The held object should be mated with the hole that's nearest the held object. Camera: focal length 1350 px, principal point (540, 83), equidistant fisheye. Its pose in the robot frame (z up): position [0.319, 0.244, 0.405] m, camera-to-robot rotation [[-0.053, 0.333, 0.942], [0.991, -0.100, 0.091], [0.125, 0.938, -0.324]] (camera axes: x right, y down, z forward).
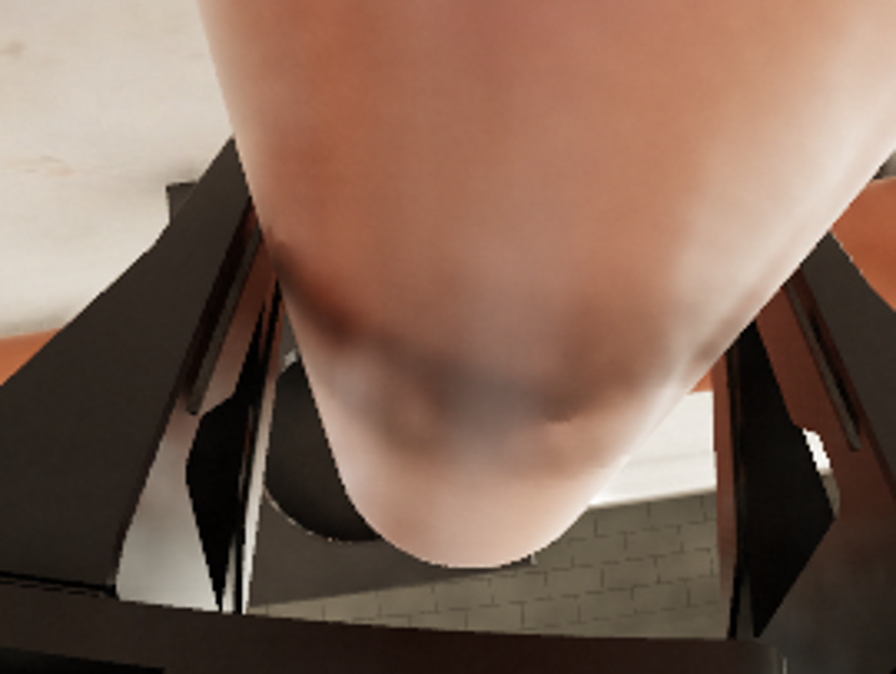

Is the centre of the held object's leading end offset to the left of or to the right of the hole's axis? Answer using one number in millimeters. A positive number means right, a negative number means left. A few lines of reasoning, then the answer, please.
Leading end at (469, 434), hole at (352, 437)
Gap along the axis ≈ 102.3 mm
Pushed straight in, it lands at (461, 463)
Its miss has a component of 109.5 px right
Scale that way ≈ 3.49 px/mm
Offset = 109.5 / 3.49 = 31.4 mm
Answer: 31.4
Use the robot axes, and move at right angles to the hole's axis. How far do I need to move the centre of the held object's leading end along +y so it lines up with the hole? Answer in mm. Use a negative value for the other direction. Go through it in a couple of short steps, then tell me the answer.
Move right ≈ -31.4 mm, along [0.02, 0.99, 0.12]
Move toward the bottom of the picture ≈ -6.9 mm, along [0.00, -0.12, 0.99]
y: -31.4 × 0.99 + -6.9 × -0.12 = -30.3 mm
Answer: -30.3
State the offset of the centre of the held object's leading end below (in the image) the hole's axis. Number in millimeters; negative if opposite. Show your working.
Leading end at (469, 434), hole at (352, 437)
Gap along the axis ≈ 102.3 mm
Pushed straight in, it lands at (461, 463)
Its miss has a component of 23.8 px toward the bottom of the picture
Scale that way ≈ 3.45 px/mm
Offset = 23.8 / 3.45 = 6.9 mm
Answer: 6.9
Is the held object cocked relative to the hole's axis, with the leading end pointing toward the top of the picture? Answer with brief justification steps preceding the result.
Leading end at (469, 434)
50 mm back along its center line: (480, 381)
If it were straight, that would be at (475, 411)
The difference has a component of 30.1 px toward the top of the picture
At about 5.61 px/mm, that's 30.1 / 5.61 = 5.4 mm
Its rear end leans asin(5.4 / 50) = 6° that way, so its leading end points toward the bottom of the picture
Answer: No
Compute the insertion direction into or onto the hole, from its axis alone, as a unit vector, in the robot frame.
[1.00, -0.02, 0.00]
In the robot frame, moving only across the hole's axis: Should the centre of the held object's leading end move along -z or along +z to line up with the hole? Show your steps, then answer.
Move right ≈ -31.4 mm, along [0.02, 0.99, 0.12]
Move toward the bottom of the picture ≈ -6.9 mm, along [0.00, -0.12, 0.99]
z: -31.4 × 0.12 + -6.9 × 0.99 = -10.6 mm
Answer: -z
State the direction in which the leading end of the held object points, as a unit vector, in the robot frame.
[0.99, -0.05, 0.10]
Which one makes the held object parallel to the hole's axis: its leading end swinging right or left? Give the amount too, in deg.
Right, 1 degree
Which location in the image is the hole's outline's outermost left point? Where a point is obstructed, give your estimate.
(247, 433)
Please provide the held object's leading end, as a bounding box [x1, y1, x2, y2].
[334, 306, 603, 567]
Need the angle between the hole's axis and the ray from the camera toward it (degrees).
6 degrees
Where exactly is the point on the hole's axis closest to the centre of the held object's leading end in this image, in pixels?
(322, 398)
